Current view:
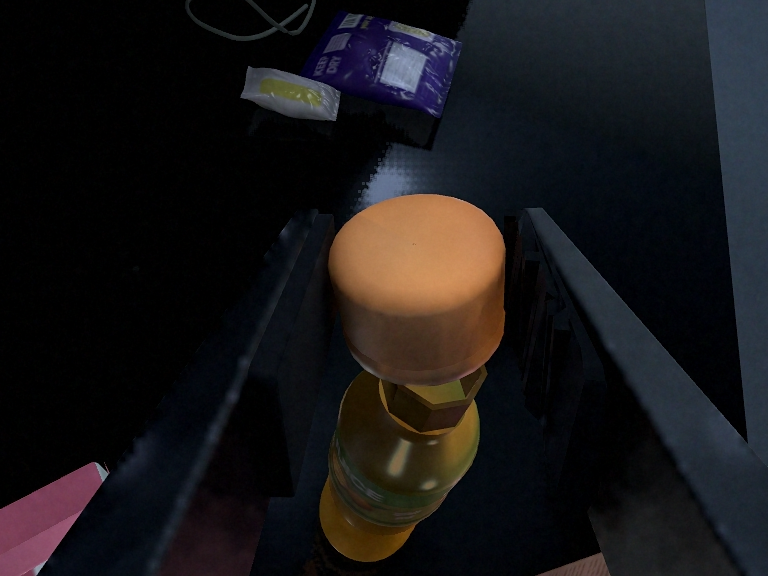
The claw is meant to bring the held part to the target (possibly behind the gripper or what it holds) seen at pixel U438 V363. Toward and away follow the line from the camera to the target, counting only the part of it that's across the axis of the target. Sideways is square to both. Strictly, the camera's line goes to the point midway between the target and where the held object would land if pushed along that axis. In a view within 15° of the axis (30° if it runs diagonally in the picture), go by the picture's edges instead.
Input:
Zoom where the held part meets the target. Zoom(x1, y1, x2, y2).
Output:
zoom(200, 196, 580, 576)
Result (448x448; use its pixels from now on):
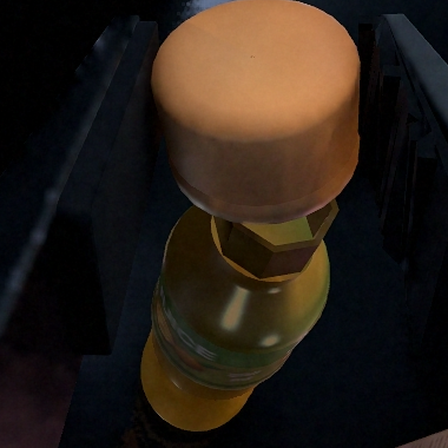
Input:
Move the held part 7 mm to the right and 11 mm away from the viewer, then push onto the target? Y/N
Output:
No. Swing the held part's top 17 degrees to the right, pivoting on its lower end. Then make that move, and slide it straight on.
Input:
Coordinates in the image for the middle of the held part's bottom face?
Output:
(262, 143)
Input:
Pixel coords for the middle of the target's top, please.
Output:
(281, 196)
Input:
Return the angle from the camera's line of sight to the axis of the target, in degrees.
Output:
31 degrees
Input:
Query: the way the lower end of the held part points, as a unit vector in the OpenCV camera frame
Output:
[0.13, 0.69, 0.72]
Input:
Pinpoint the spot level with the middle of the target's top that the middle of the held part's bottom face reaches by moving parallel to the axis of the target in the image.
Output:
(231, 226)
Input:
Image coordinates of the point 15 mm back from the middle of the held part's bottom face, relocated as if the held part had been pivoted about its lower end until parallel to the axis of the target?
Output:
(283, 87)
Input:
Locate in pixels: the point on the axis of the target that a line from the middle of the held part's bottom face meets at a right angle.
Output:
(322, 112)
